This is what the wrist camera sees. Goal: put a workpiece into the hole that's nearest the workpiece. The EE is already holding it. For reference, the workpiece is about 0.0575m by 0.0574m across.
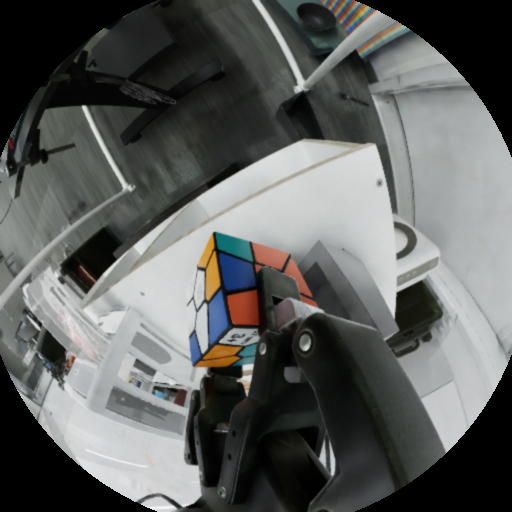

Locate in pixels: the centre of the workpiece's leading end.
(280, 309)

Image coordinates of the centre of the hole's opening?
(307, 318)

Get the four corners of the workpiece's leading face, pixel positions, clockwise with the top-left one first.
(290, 252), (328, 324), (270, 362), (251, 299)

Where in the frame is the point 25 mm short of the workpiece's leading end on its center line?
(250, 307)

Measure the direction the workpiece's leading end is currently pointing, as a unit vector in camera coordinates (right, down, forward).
[0.83, 0.21, 0.52]

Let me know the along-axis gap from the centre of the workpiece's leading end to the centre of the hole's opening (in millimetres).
24.2

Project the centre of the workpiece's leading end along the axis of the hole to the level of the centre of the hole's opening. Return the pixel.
(304, 310)

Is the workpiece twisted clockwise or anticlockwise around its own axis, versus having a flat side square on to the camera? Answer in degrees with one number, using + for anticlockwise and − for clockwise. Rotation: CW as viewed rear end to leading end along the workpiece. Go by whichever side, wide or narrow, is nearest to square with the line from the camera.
34

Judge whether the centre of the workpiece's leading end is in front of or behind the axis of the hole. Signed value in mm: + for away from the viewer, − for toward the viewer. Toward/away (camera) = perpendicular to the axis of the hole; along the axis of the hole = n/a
3.3

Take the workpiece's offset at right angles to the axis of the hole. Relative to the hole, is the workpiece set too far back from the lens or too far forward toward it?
Too far back from the lens, 3.3 mm.

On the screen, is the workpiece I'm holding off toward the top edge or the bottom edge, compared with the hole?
top

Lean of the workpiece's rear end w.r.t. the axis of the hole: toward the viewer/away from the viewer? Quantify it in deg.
0°
